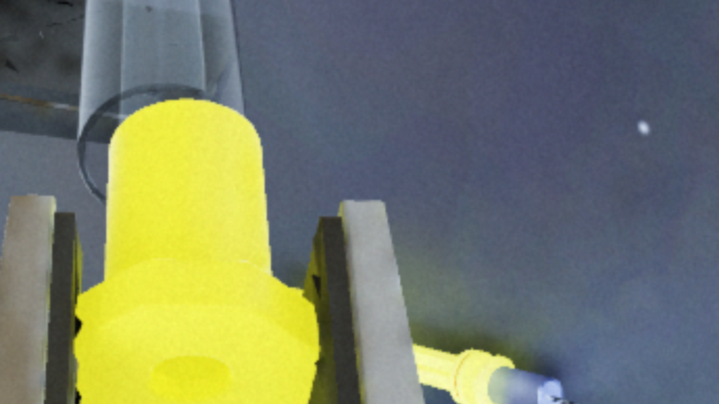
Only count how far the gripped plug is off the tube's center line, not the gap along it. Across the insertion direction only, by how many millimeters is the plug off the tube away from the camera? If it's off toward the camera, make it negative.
-3.1 mm
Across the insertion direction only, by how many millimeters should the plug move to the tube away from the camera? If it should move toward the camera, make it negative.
+3.1 mm
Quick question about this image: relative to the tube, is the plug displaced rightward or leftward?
It's displaced rightward.
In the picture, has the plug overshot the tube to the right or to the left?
It has overshot to the right.
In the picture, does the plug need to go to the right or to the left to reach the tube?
It needs to go to the left.
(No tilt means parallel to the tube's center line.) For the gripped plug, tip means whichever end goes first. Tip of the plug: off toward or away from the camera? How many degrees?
Toward, 12°
